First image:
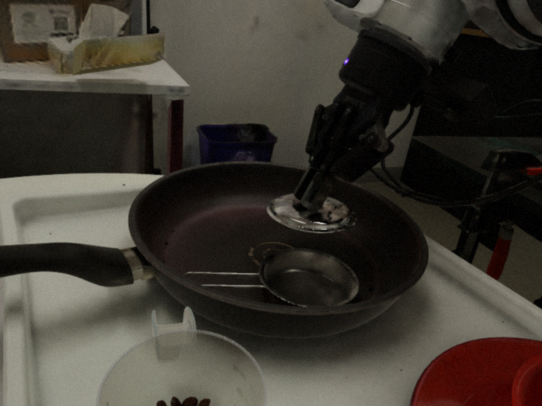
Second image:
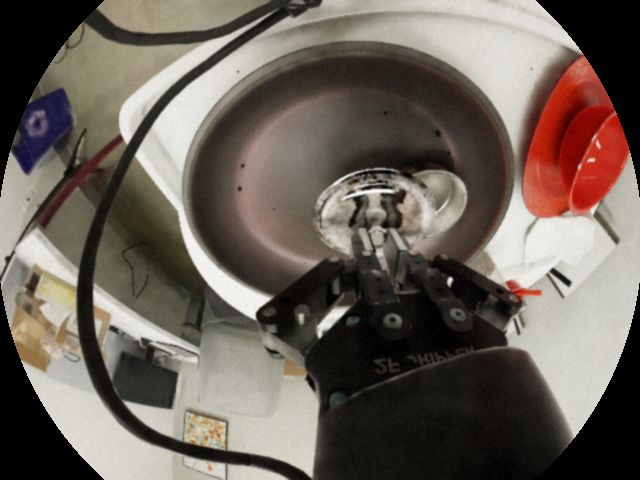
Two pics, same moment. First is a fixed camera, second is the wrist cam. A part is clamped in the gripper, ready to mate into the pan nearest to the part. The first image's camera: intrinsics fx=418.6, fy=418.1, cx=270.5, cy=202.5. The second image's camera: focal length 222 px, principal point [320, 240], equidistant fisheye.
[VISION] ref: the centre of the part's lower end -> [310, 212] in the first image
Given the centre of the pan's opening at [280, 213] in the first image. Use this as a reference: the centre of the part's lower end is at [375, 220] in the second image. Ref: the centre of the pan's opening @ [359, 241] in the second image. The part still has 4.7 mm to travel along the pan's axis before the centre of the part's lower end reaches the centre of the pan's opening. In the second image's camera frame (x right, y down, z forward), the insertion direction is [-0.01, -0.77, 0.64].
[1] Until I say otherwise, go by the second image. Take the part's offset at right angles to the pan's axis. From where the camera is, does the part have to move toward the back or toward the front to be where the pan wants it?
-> back

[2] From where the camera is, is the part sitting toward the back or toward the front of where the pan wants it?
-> front

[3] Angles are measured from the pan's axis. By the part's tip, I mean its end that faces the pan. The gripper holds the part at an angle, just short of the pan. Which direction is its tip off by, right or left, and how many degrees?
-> Right, 4 degrees

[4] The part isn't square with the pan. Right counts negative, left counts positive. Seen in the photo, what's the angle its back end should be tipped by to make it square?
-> -4°
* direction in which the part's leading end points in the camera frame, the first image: [-0.08, 0.92, 0.38]
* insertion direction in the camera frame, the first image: [-0.12, 0.89, 0.44]
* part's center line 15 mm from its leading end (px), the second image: [377, 235]
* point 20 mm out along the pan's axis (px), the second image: [361, 260]
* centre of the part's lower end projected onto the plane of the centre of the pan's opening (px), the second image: [374, 216]
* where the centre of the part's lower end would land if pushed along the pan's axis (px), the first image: [310, 216]
